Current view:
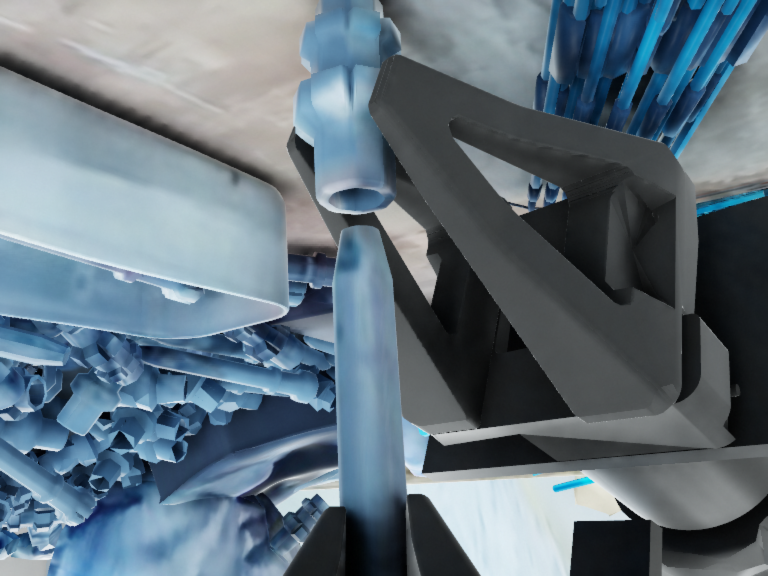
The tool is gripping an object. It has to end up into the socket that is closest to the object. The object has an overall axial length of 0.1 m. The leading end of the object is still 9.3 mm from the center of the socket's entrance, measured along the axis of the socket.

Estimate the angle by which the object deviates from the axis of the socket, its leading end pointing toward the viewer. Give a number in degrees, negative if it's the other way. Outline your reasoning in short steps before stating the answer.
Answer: If it were straight, the object would be seen about 69° from end-on
It's seen about 69° from end-on
Its rear end leans 69 - 69 = 0°
Answer: 0
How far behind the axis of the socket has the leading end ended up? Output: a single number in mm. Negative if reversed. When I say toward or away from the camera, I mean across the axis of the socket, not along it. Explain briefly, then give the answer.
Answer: Leading end at (359, 232), socket at (356, 199)
Gap along the axis ≈ 9.3 mm
Pushed straight in, it lands at (357, 183)
Its miss has a component of 15.8 px toward the viewer
Scale that way ≈ 2.26 px/mm
Offset = 15.8 / 2.26 = 7.0 mm
Answer: -7.0
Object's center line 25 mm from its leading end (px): (367, 374)
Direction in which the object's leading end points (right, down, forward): [-0.06, -0.96, 0.28]
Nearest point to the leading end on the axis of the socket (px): (358, 246)
